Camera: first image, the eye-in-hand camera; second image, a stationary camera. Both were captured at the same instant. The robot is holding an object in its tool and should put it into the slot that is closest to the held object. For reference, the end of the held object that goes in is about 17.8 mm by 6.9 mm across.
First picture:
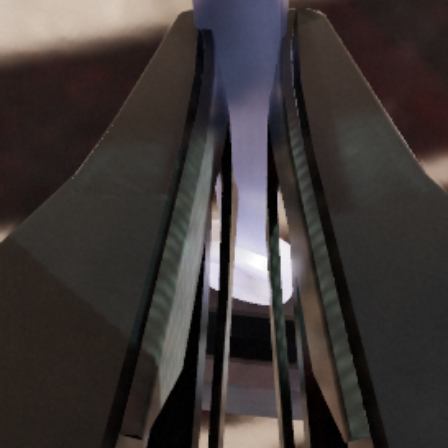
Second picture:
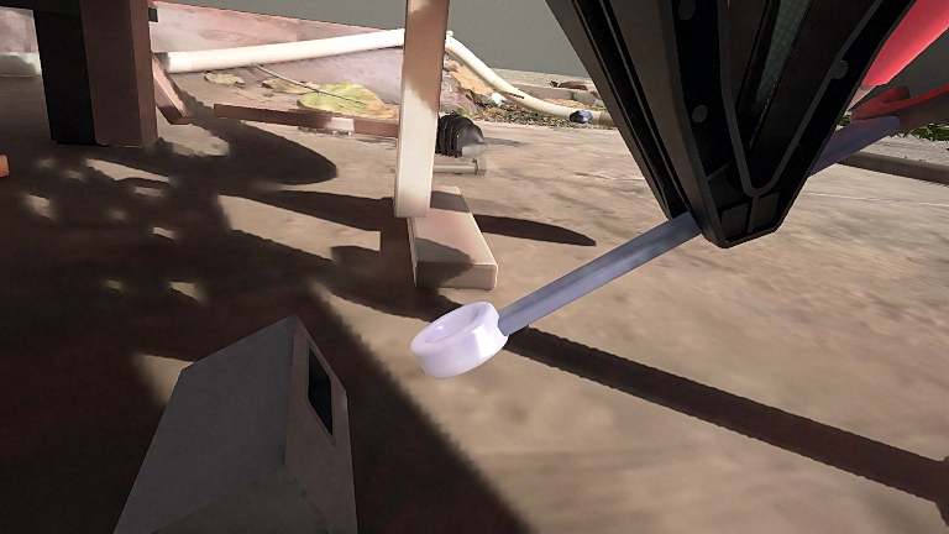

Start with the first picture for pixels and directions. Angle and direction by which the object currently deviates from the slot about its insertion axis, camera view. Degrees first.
13° clockwise

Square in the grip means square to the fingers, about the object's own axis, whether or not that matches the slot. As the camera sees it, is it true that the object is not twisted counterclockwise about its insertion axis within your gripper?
Yes

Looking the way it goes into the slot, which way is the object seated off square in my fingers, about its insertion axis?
Clockwise

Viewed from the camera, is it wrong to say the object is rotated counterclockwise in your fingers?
Yes

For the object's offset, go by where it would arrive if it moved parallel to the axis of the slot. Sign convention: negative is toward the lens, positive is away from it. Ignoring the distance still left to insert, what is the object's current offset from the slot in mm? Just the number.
5

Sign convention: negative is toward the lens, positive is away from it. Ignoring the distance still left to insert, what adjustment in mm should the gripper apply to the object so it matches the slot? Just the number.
-5

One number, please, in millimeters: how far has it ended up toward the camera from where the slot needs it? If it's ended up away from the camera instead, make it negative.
-5 mm
